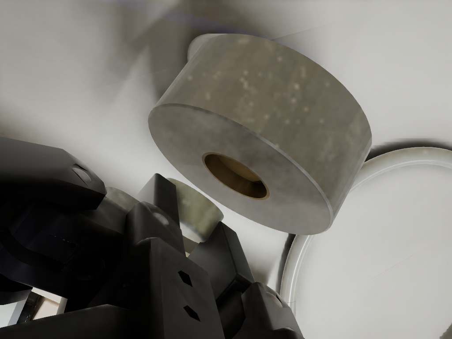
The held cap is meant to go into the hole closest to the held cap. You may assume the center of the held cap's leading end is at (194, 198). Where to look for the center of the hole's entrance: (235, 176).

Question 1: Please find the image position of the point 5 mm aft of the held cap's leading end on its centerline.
(185, 211)
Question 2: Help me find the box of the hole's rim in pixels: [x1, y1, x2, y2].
[204, 154, 266, 198]
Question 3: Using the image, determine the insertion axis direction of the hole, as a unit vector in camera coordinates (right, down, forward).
[0.51, -0.79, 0.36]
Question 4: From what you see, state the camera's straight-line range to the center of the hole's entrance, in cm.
16.7 cm
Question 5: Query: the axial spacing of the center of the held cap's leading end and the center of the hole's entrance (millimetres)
17.4 mm
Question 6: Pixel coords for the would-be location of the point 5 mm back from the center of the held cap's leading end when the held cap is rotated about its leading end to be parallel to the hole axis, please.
(185, 211)
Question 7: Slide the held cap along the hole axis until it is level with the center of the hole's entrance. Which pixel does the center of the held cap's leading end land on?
(222, 154)
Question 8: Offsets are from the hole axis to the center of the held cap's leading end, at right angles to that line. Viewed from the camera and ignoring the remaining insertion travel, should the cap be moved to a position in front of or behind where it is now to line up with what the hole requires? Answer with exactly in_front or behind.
behind
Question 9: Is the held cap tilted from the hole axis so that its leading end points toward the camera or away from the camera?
toward
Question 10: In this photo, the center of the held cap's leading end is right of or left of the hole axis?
left
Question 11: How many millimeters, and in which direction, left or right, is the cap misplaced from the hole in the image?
7.4 mm, left
